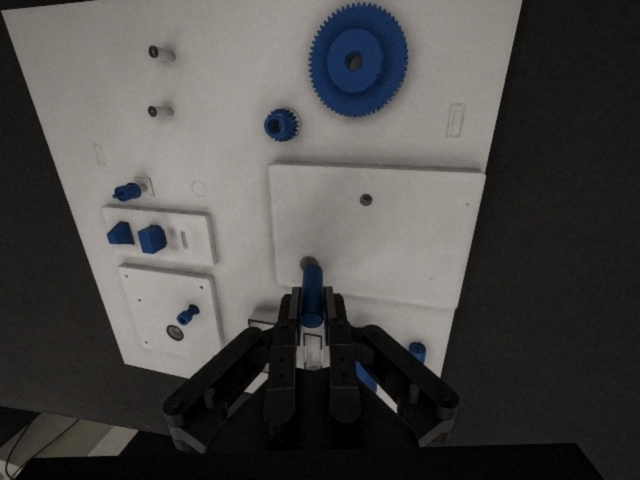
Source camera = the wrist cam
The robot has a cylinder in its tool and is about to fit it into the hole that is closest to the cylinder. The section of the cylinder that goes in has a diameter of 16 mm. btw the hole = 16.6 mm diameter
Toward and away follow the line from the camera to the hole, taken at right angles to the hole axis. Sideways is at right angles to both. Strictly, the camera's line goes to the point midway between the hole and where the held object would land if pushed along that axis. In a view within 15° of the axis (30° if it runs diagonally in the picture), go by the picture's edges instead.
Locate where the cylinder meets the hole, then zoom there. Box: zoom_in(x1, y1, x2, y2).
zoom_in(260, 220, 360, 320)
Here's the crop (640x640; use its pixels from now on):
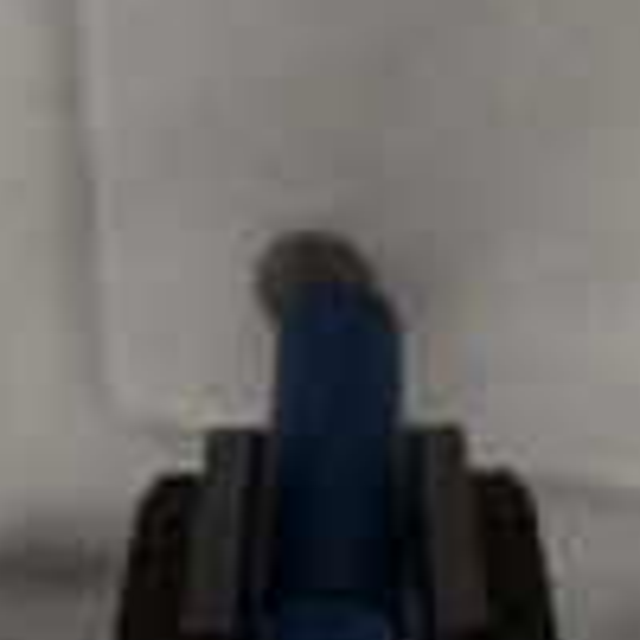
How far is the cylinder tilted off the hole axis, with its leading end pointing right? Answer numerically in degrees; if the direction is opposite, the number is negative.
-18
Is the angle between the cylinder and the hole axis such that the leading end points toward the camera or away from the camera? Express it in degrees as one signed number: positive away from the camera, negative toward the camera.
-4
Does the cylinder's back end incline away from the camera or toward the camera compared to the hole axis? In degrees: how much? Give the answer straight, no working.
away, 4°
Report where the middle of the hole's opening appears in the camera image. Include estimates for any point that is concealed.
[316, 289]
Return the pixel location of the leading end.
[338, 331]
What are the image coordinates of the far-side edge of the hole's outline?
[290, 336]
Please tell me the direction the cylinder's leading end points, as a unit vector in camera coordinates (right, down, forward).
[0.00, -0.57, 0.82]
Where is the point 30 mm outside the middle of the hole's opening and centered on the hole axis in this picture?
[245, 408]
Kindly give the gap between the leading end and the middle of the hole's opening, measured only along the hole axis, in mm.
9 mm
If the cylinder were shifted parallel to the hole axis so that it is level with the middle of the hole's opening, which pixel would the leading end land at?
[358, 296]
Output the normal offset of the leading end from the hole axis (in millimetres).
6 mm
